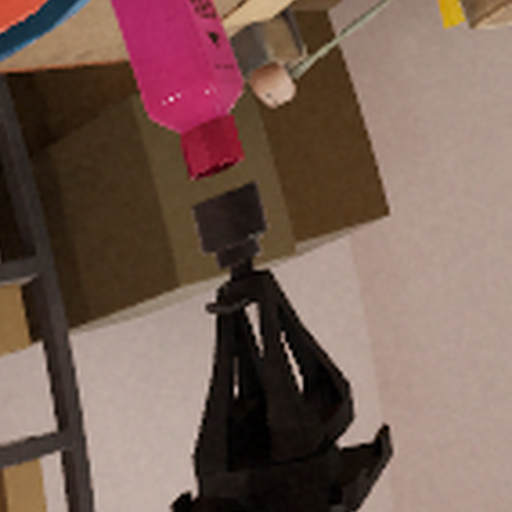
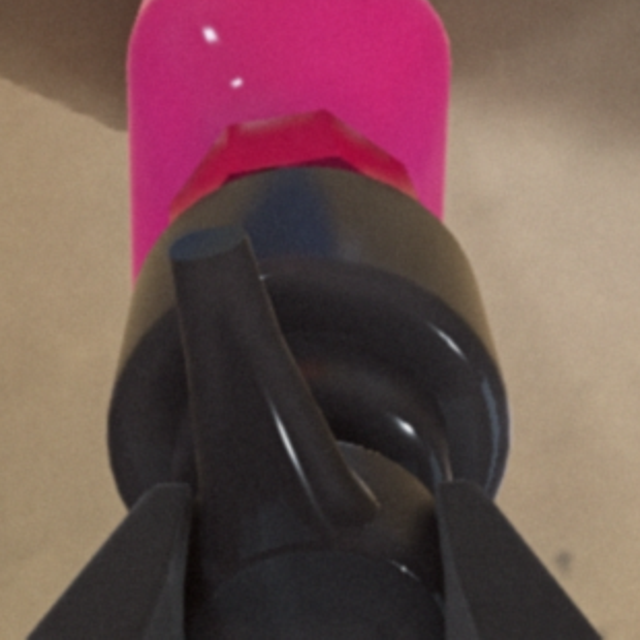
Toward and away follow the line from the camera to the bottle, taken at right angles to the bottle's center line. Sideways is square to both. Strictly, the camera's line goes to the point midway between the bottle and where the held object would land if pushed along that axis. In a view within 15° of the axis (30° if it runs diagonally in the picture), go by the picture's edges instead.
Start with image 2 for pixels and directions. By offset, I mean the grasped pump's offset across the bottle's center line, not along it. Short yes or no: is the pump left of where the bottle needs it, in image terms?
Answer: Yes
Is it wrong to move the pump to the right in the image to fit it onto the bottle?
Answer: No
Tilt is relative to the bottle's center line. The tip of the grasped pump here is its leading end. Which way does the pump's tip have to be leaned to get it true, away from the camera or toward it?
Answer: Away
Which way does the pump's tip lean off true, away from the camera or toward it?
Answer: Toward
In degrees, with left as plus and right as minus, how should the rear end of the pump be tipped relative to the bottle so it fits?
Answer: -3°
